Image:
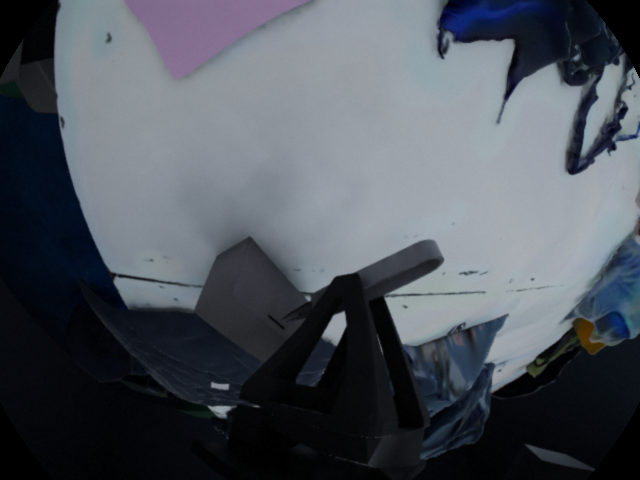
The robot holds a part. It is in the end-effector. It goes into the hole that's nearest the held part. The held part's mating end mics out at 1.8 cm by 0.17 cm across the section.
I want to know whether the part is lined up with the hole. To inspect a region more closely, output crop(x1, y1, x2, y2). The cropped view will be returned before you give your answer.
crop(240, 280, 340, 380)
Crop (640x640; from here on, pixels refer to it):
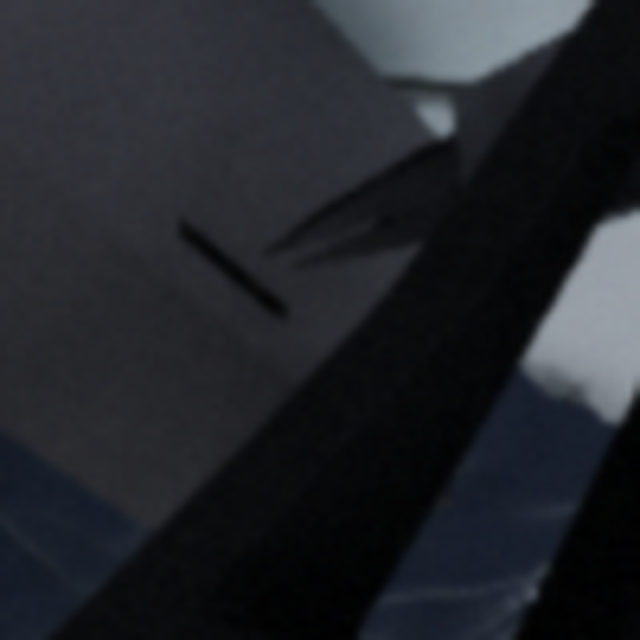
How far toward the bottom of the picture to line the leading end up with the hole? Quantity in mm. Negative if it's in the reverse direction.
-0.5
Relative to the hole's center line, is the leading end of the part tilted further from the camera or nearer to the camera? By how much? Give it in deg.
9° further
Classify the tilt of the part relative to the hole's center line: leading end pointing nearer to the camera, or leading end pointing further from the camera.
Further
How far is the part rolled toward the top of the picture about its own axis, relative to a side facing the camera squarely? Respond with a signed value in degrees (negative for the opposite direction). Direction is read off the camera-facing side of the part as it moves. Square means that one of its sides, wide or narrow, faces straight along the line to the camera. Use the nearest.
29
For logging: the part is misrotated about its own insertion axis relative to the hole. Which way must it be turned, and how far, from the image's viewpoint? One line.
clockwise 15 degrees
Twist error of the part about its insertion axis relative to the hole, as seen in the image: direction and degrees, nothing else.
counterclockwise 15°
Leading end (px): [273, 263]
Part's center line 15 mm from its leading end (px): [384, 220]
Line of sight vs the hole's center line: 59°
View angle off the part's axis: 52°
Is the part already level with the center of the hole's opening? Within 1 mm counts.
No
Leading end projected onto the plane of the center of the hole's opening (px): [235, 277]
